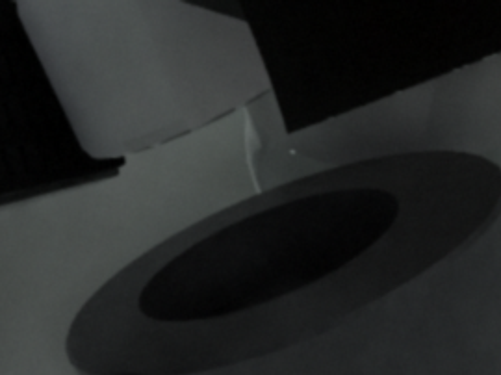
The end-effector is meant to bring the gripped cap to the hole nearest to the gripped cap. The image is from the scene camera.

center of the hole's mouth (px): (259, 251)
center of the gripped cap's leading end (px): (211, 96)
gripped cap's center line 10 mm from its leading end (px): (179, 6)
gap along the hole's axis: 20.9 mm
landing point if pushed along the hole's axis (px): (266, 255)
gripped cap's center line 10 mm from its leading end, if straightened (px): (180, 5)

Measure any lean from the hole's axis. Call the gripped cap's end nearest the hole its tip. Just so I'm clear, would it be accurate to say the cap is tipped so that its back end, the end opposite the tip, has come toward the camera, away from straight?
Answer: Yes

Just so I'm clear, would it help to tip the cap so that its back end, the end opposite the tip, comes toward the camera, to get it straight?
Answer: No

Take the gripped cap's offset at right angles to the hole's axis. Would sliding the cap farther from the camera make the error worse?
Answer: No

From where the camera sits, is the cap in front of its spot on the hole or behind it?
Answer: in front

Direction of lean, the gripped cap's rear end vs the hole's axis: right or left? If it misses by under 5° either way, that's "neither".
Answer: neither
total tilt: 3.1°
